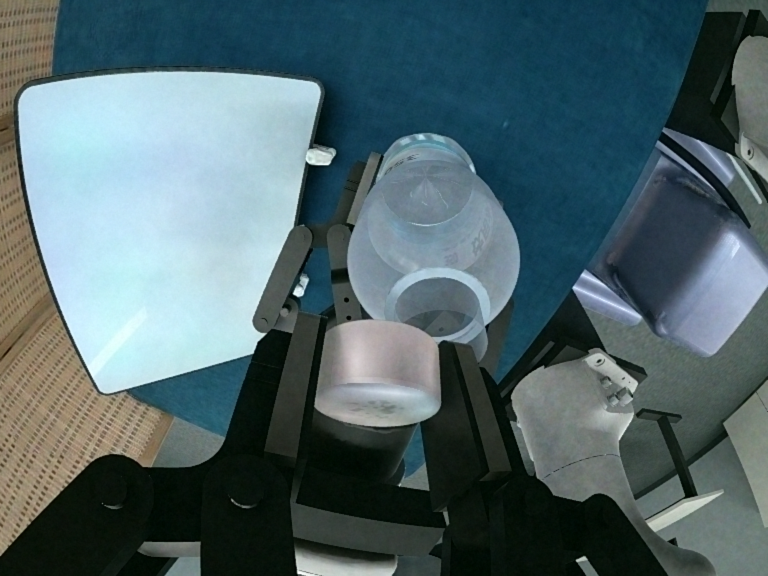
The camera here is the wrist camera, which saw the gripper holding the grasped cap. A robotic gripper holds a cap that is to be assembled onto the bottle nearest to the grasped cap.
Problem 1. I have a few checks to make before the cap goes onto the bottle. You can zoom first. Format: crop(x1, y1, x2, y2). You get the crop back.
crop(180, 130, 570, 520)
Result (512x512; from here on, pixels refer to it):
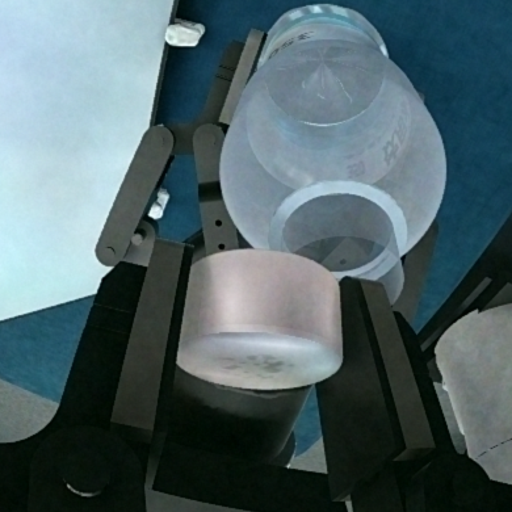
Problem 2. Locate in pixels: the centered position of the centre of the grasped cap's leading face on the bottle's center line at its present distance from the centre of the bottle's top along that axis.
[341, 298]
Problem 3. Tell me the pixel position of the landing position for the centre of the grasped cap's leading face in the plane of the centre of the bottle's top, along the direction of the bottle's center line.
[267, 235]
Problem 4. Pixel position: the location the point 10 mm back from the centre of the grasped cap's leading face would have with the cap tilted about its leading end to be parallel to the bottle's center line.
[254, 333]
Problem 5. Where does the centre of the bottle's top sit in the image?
[338, 241]
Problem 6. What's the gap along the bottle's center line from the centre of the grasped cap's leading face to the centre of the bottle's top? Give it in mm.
17.2 mm
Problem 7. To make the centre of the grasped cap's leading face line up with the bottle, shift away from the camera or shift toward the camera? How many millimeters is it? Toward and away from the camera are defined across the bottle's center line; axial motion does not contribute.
0.9 mm away
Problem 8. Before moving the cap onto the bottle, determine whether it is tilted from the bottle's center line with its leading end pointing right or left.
Left
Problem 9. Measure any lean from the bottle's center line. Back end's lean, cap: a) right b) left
a
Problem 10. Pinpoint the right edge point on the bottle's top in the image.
[407, 242]
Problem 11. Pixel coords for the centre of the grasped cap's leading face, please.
[260, 292]
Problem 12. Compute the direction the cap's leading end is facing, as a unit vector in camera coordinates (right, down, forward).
[0.04, -0.77, 0.64]
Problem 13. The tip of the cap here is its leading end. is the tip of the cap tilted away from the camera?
no
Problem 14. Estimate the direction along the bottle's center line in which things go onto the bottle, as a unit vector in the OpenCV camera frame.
[0.08, -0.58, 0.81]
